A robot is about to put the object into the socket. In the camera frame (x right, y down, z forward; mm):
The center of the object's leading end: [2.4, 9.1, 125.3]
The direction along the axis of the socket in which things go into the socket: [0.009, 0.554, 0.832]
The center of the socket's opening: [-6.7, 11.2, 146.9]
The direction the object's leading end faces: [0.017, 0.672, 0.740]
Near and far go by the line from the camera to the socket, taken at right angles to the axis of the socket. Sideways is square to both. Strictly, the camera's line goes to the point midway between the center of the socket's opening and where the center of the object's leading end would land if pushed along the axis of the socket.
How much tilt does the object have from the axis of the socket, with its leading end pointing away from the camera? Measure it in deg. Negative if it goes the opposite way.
-9
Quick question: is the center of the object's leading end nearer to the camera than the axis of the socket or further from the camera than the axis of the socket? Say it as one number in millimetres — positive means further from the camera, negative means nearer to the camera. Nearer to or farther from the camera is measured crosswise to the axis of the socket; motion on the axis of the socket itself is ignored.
-10.6
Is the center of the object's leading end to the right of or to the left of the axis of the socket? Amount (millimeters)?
8.8 mm right
